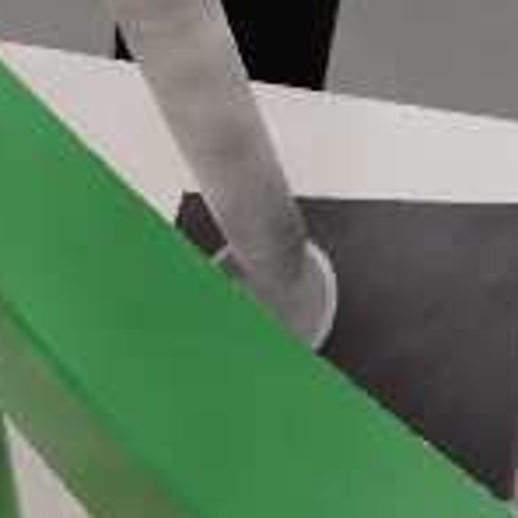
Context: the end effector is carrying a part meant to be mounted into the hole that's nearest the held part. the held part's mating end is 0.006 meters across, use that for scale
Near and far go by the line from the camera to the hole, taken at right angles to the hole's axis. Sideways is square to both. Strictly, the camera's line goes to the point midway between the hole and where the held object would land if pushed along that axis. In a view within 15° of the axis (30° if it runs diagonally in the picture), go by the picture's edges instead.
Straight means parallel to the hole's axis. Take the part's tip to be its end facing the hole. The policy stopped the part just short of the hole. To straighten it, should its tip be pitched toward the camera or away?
Its tip should be pitched toward the camera.

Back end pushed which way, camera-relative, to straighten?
Away from the camera.

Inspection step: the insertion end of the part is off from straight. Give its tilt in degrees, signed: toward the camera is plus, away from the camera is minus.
-3°

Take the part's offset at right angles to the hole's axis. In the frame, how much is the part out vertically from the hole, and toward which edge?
3.4 mm, toward the top edge

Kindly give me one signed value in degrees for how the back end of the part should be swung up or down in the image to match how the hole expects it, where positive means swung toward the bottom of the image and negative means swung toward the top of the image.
+10°

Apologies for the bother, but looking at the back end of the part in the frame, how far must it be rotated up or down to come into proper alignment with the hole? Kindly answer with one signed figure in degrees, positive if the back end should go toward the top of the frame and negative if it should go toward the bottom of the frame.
-10°
